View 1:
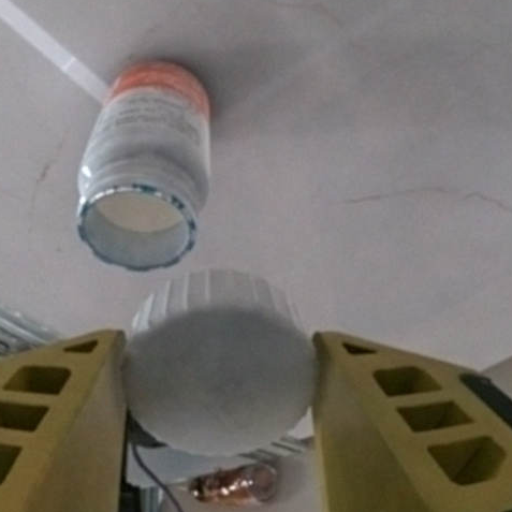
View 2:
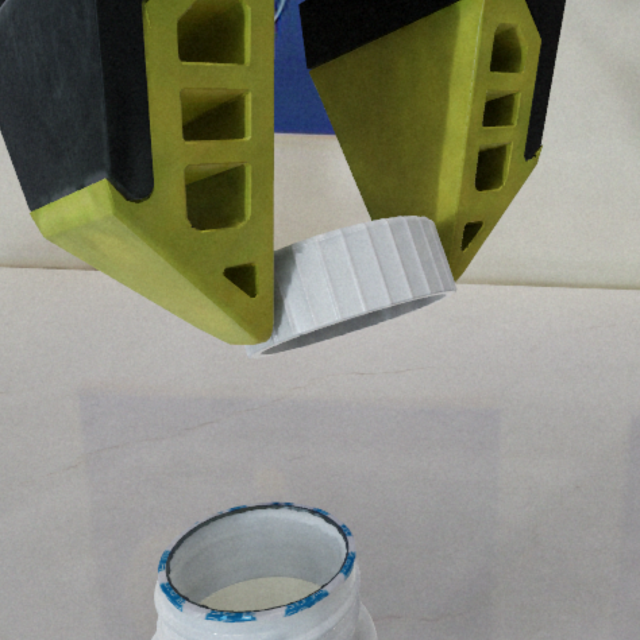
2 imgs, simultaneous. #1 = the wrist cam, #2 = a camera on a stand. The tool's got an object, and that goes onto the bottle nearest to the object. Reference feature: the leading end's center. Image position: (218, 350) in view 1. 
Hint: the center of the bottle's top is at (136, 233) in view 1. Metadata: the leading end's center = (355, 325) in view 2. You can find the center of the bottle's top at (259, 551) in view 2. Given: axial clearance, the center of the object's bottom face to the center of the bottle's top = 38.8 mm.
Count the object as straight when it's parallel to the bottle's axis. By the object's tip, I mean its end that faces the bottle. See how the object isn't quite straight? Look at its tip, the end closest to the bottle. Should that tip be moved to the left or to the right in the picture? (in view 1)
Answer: Left
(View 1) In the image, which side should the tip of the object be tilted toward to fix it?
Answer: Left
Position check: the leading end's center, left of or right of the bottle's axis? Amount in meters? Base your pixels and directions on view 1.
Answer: Right, 0.0229 m
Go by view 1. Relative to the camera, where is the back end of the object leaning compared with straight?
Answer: Toward the camera
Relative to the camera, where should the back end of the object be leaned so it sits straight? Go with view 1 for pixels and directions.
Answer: Away from the camera
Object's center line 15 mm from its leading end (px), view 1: (220, 389)
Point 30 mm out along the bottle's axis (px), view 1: (124, 319)
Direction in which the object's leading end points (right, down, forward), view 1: [-0.06, -0.31, 0.95]
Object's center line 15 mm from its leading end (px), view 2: (332, 252)
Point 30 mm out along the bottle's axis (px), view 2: (253, 399)
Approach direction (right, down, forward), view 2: [-0.02, 0.97, 0.23]
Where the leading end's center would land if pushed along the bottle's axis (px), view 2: (356, 504)
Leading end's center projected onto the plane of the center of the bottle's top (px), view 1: (215, 232)
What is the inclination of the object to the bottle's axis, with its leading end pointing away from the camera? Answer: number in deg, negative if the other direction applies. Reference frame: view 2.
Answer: -22.5
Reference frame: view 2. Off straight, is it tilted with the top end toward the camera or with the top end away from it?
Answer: Top away
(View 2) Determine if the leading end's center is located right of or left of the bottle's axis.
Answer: Right
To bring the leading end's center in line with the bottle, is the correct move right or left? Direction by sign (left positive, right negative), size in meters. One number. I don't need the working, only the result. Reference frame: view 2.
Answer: 0.0186
